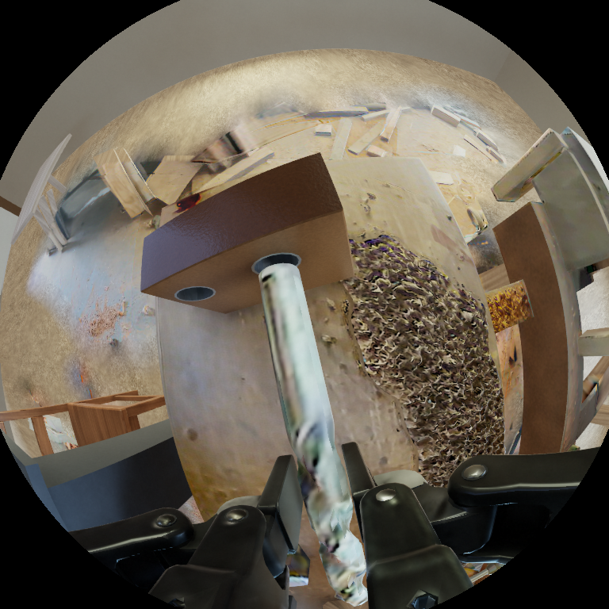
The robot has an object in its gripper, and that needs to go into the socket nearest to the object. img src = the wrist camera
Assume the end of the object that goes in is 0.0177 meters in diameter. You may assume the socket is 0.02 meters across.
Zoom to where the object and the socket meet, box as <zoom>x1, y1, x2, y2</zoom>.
<zoom>170, 180, 370, 380</zoom>
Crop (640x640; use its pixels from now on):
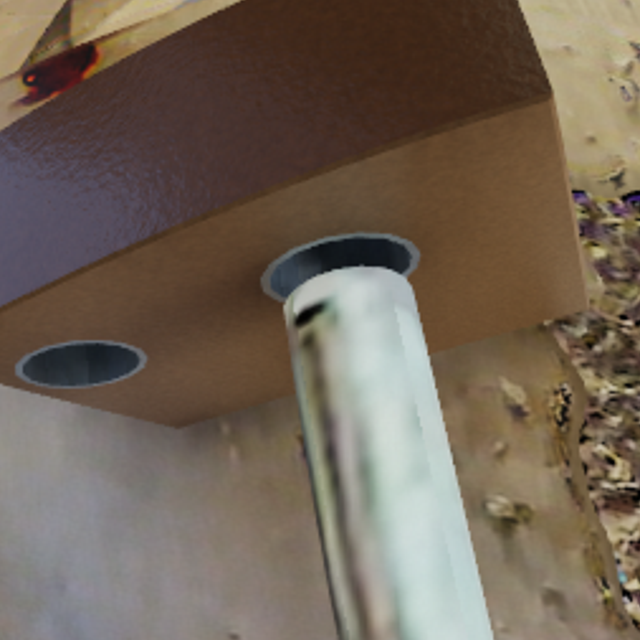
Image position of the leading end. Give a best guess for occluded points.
x=348, y=303
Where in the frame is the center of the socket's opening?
x=340, y=272
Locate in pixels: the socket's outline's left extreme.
x=269, y=286
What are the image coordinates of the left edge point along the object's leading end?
x=284, y=315
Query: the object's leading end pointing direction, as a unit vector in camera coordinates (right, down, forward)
[-0.21, -0.91, 0.36]
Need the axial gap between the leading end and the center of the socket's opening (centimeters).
0.5
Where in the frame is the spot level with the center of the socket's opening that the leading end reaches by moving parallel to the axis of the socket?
x=342, y=270
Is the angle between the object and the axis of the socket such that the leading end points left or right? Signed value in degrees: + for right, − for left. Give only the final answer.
0
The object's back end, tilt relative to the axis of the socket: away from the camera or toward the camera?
toward
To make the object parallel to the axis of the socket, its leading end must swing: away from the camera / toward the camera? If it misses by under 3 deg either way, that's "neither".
toward
